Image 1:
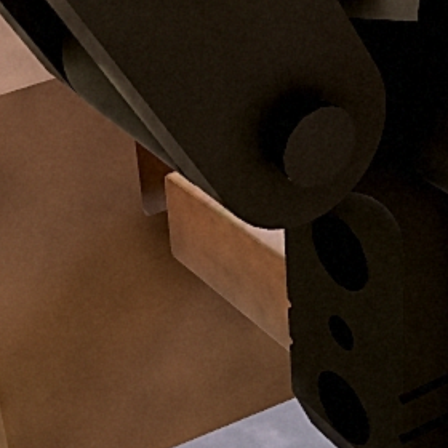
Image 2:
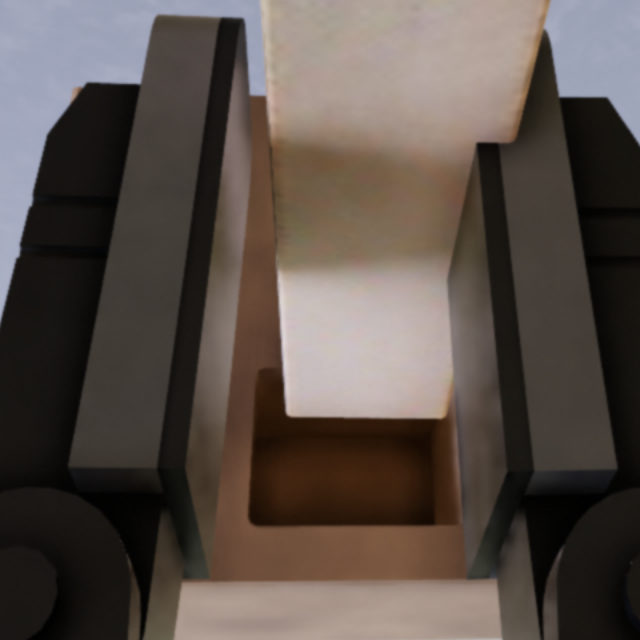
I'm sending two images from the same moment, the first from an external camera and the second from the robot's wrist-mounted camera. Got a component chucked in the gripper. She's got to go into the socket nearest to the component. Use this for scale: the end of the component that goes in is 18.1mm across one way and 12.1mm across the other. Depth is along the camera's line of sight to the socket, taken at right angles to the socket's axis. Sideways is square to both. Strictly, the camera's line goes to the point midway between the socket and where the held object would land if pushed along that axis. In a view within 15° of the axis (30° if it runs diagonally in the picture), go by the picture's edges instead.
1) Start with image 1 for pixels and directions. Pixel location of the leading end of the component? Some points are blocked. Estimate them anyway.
(226, 193)

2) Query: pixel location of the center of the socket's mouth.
(219, 131)

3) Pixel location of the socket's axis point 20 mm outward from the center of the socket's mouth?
(314, 201)

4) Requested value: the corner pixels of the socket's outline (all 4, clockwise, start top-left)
(129, 96), (295, 43), (301, 162), (144, 217)

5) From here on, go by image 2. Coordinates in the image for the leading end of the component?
(367, 368)

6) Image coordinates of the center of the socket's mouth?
(358, 443)

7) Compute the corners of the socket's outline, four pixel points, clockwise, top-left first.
(256, 367), (457, 370), (467, 525), (247, 526)

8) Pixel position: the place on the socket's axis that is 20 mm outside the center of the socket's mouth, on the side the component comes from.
(376, 369)

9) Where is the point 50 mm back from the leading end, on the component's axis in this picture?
(392, 121)

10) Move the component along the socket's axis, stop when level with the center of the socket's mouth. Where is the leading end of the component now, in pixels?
(365, 375)

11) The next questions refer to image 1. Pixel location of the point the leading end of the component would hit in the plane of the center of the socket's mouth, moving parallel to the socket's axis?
(217, 186)

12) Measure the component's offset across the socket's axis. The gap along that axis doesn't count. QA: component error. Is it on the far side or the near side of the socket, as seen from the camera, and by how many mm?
Far side, 5.6 mm

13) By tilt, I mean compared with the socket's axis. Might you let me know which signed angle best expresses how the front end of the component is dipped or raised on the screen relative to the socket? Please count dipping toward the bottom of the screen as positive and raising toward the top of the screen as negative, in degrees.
+3°

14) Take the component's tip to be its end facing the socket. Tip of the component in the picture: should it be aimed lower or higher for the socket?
higher

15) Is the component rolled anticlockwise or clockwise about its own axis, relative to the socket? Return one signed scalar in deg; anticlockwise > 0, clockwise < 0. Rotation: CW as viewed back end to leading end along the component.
-2

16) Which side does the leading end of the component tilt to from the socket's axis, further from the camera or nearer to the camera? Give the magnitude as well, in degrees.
nearer, 1 deg
